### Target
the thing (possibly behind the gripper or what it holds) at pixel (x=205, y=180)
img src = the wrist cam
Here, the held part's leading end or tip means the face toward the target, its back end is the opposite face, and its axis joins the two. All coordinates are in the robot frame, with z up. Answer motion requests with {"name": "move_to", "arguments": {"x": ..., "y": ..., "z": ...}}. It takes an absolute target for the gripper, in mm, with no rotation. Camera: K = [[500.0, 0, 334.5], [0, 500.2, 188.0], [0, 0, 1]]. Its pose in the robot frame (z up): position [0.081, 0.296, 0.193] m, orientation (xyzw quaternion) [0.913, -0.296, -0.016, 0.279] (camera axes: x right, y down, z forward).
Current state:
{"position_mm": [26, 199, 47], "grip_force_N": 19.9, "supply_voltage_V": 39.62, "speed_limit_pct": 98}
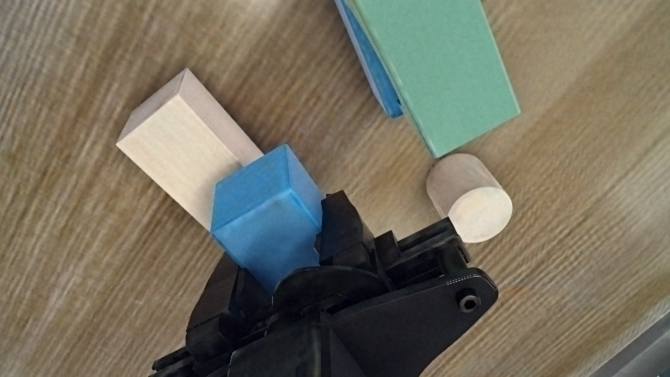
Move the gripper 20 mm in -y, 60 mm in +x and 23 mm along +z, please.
{"name": "move_to", "arguments": {"x": 86, "y": 179, "z": 70}}
